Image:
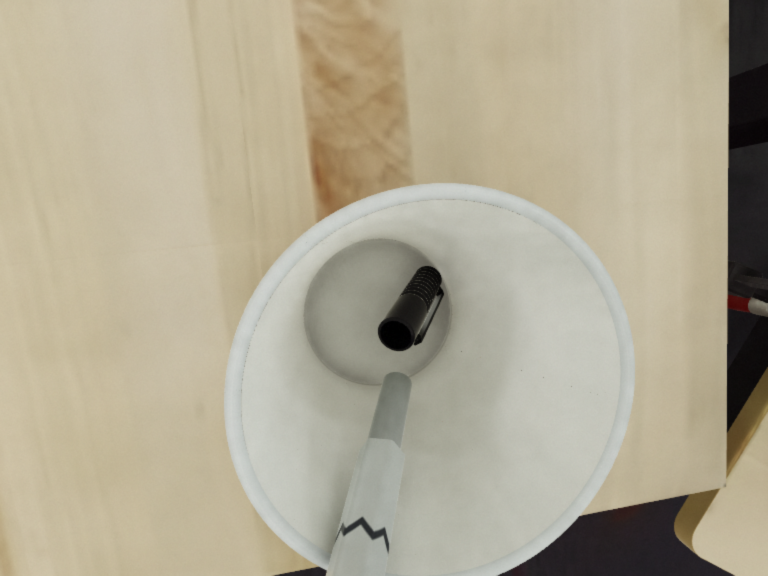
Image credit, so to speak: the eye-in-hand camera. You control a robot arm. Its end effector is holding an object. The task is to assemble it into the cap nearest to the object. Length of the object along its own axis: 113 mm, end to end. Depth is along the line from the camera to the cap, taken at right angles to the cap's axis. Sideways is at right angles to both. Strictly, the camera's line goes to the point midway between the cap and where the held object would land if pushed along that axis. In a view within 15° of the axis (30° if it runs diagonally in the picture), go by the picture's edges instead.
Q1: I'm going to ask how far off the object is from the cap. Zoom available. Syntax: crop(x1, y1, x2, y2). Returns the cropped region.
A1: crop(310, 290, 520, 500)
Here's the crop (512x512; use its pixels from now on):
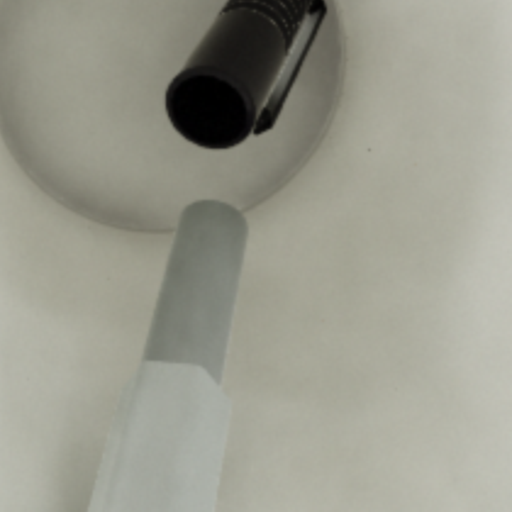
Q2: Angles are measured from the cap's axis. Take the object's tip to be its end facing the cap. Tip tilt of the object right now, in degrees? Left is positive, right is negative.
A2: +8.9°
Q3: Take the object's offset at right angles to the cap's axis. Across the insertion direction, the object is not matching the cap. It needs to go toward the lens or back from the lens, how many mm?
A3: Toward the lens, 6.6 mm.
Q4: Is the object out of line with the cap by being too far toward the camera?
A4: No
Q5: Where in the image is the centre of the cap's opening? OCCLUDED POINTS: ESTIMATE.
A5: x=208, y=110
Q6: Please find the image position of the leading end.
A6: x=212, y=228
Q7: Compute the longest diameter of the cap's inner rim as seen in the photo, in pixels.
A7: 79 px
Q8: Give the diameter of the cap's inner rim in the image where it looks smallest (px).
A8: 64 px
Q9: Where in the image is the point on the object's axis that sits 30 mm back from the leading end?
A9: x=170, y=423
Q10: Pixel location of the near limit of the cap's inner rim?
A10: x=224, y=80
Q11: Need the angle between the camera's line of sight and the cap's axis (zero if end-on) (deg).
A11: 35.1°
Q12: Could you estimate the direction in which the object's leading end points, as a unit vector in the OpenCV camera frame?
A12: [0.17, -0.48, 0.86]
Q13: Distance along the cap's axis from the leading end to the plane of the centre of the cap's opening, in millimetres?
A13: 12.5 mm
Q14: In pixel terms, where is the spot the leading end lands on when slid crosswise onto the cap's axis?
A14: x=179, y=161
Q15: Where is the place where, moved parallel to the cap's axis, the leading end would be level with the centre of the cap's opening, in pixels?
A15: x=239, y=172
